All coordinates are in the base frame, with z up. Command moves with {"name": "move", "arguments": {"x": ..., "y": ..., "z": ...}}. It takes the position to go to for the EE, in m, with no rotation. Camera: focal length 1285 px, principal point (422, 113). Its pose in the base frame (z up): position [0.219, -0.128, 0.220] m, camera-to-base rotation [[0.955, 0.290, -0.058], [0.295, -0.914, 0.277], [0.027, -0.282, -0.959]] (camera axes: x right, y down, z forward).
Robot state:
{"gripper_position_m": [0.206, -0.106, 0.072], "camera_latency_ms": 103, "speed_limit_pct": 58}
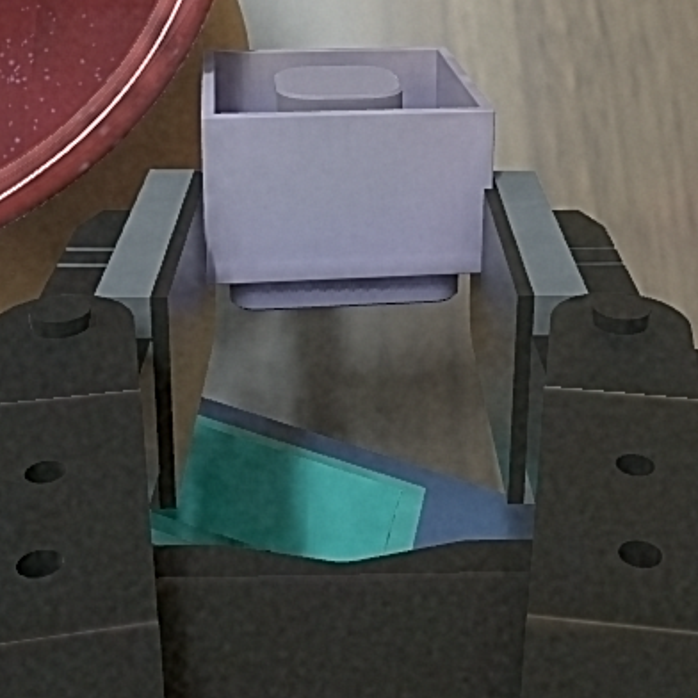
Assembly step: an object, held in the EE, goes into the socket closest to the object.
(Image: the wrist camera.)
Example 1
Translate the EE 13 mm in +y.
{"name": "move", "arguments": {"x": 0.206, "y": -0.093, "z": 0.072}}
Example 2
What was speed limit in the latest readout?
58%
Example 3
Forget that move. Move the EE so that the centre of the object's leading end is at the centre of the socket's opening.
{"name": "move", "arguments": {"x": 0.206, "y": -0.136, "z": 0.062}}
